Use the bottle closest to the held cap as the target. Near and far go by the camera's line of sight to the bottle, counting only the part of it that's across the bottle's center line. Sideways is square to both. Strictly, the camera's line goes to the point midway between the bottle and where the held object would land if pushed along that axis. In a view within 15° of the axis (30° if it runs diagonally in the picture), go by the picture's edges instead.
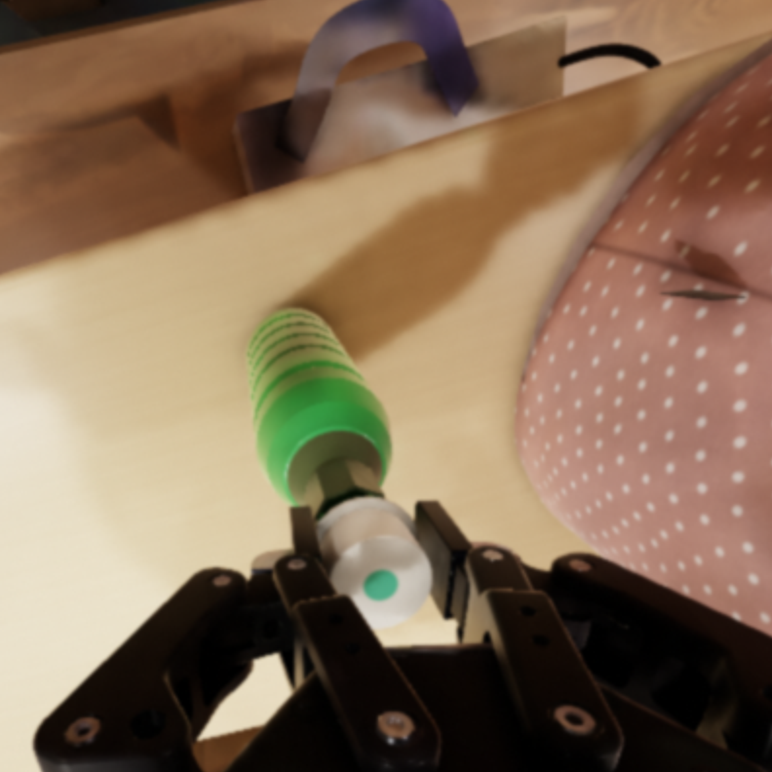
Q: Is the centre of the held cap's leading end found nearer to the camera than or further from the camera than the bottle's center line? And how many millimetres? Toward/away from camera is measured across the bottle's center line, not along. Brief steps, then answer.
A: Leading end at (363, 548), bottle at (351, 522)
Gap along the axis ≈ 19.2 mm
Pushed straight on, it lands at (350, 516)
Its miss has a component of 5.8 px nearer to the camera
Scale that way ≈ 2.29 px/mm
Offset = 5.8 / 2.29 = 2.5 mm
Answer: 2.5 mm nearer
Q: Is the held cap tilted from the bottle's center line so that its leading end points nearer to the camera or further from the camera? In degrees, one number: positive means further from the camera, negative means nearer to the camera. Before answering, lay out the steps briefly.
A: If it were straight, the held cap would be seen about 39° from end-on
It's seen about 29° from end-on
Its tail end leans 39 - 29 = 10° nearer to the camera, so its leading end points further from the camera
Answer: 10
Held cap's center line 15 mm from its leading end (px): (374, 571)
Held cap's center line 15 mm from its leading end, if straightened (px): (374, 578)
